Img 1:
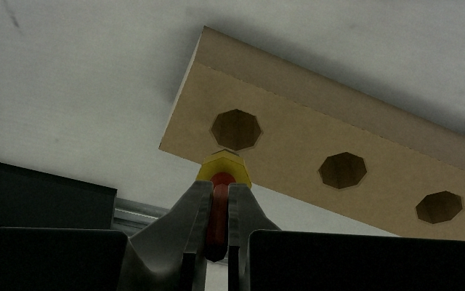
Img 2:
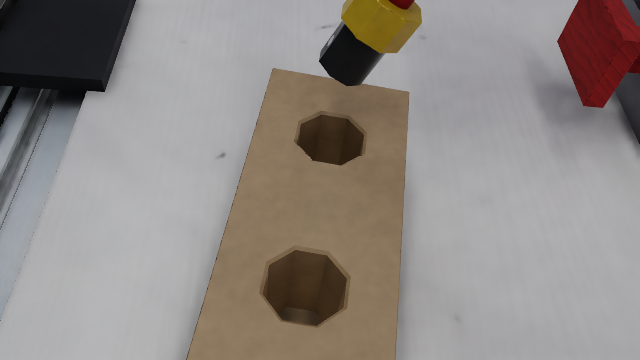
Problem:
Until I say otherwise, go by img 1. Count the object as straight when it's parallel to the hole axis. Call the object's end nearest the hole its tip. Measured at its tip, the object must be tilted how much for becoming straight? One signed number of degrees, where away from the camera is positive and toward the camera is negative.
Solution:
-26°
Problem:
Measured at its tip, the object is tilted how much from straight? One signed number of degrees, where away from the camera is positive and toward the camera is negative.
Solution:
+26°
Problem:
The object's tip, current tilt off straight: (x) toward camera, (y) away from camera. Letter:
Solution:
y
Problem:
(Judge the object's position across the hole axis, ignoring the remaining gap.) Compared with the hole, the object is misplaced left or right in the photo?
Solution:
Left
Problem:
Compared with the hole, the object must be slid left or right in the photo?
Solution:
Right
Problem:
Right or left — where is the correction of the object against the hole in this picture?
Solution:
Right
